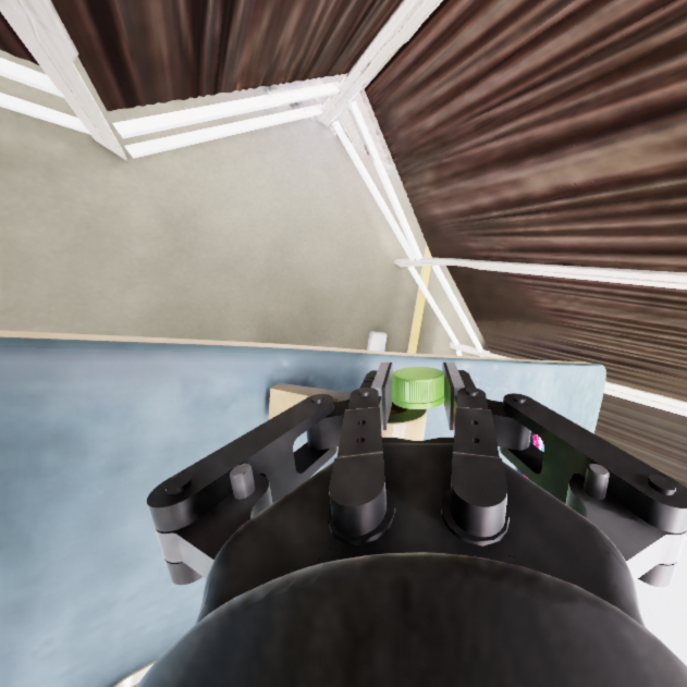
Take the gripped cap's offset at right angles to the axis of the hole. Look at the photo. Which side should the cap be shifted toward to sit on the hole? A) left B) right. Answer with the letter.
A
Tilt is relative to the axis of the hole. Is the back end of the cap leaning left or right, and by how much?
Left, 7°
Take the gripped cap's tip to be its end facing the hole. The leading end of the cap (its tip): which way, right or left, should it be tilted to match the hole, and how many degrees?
Left, 7°
